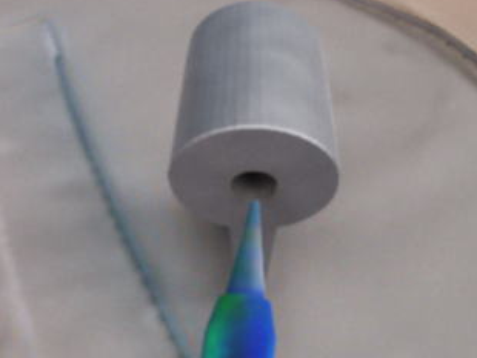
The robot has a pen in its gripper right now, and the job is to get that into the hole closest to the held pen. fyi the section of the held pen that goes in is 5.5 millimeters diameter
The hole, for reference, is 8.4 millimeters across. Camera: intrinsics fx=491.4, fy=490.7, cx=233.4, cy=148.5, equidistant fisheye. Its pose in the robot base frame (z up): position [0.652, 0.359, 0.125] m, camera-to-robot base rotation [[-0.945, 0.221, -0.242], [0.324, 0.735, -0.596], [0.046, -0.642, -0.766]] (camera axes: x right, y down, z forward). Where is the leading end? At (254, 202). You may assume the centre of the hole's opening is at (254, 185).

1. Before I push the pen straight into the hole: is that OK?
No. Tilt the pen's rear end 5° to the right and 5° toward the viewer, pivoting on its leading end. Move the pen 2 mm toward the viewer. Then guide it straight in.
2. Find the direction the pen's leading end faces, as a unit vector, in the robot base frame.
[-0.42, -0.90, 0.10]
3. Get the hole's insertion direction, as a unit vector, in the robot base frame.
[-0.36, -0.93, 0.00]
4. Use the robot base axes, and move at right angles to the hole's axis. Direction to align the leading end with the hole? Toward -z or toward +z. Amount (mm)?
+z, 2 mm
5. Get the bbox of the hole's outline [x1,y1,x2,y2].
[230, 171, 278, 199]
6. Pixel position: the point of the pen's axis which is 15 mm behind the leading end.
(246, 281)
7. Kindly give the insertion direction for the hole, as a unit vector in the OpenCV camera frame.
[0.04, -0.76, 0.64]
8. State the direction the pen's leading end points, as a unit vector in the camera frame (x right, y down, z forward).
[0.11, -0.82, 0.56]
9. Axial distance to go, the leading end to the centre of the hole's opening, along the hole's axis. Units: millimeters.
2 mm
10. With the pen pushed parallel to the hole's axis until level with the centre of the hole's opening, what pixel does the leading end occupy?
(255, 193)
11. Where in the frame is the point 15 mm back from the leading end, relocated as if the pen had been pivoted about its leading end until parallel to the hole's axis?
(253, 279)
